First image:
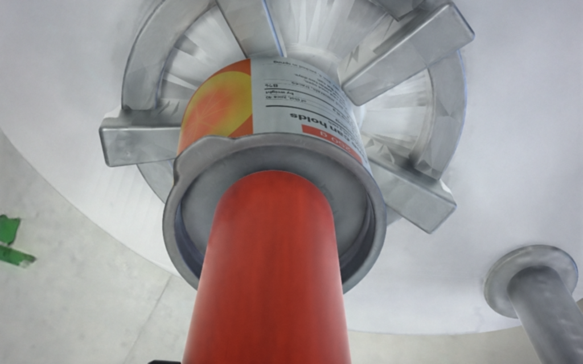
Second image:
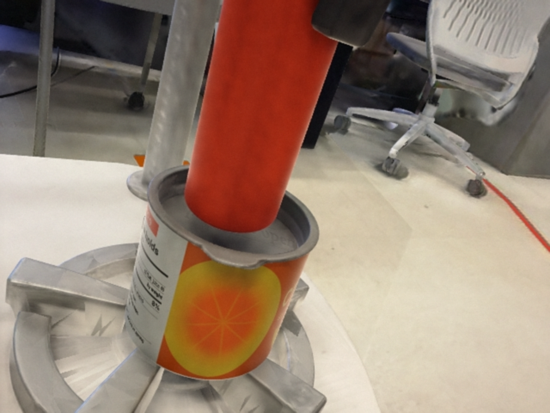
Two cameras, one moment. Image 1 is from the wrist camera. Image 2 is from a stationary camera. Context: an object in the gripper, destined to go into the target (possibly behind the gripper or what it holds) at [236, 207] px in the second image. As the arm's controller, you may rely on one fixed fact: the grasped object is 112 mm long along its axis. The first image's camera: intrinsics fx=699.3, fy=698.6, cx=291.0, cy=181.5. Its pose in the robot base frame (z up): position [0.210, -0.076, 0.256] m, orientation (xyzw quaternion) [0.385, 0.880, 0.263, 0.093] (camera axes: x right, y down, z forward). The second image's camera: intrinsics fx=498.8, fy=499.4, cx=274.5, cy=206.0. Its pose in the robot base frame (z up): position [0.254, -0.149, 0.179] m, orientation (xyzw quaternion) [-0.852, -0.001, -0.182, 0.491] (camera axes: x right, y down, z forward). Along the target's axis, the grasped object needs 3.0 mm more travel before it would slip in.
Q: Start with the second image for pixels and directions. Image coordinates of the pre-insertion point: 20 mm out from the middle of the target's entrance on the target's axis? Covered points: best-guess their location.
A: [251, 160]

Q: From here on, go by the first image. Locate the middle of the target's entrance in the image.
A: [275, 231]

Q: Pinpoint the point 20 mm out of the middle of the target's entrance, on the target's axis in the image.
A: [277, 275]

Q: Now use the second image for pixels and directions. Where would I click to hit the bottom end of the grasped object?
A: [230, 204]

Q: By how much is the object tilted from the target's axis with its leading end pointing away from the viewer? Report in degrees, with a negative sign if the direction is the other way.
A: 7.2

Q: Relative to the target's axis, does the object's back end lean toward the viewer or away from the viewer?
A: Toward

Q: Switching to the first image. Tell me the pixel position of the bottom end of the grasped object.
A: [273, 222]

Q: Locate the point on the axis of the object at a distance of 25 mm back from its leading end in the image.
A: [271, 269]

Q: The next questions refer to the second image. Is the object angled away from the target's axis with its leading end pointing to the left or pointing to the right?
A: Right

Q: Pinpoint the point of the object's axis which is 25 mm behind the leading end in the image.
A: [247, 145]

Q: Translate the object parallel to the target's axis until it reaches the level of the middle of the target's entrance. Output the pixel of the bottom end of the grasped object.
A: [228, 211]

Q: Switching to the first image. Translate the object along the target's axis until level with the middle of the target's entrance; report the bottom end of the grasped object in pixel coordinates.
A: [273, 216]

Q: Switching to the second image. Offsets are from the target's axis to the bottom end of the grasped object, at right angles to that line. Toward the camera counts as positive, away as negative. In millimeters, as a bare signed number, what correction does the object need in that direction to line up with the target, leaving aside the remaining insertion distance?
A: -5

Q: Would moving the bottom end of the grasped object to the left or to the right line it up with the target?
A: Right

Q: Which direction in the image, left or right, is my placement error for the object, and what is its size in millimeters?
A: Left, 2 mm
